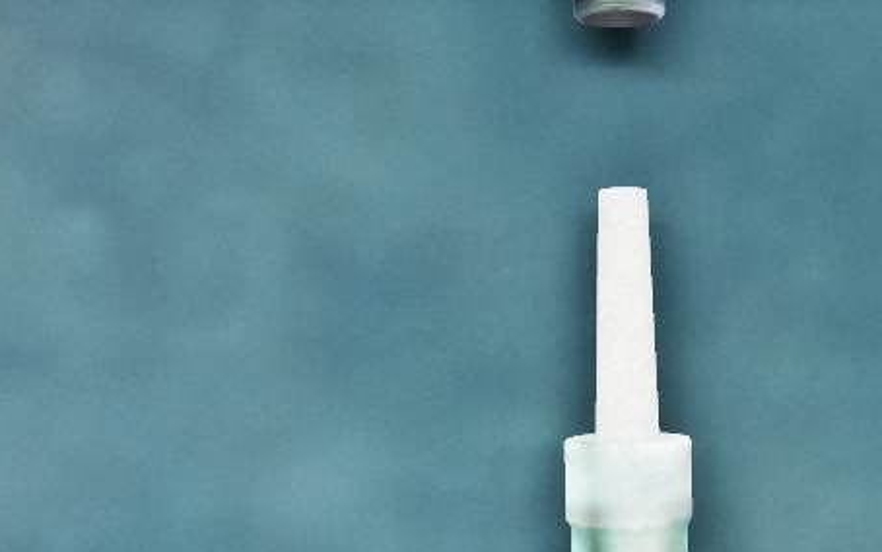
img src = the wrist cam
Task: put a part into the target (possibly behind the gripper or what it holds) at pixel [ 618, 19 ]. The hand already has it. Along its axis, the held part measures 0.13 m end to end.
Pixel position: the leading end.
(622, 190)

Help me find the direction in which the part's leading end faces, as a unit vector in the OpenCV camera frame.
[-0.02, -1.00, -0.05]

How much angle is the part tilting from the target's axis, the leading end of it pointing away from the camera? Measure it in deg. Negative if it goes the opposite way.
7

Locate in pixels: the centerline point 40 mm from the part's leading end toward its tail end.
(628, 510)

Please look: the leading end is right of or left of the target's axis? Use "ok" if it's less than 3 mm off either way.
ok

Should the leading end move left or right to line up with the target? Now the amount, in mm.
left, 0.2 mm

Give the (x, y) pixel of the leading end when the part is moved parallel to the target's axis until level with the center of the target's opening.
(620, 18)

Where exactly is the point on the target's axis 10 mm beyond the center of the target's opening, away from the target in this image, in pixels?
(619, 104)

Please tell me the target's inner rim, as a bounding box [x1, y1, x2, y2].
[580, 11, 657, 26]

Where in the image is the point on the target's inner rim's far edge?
(619, 27)

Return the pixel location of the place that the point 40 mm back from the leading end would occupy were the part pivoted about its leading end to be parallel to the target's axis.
(625, 502)

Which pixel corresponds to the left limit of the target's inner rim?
(580, 20)

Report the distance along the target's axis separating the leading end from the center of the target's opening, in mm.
20.4 mm
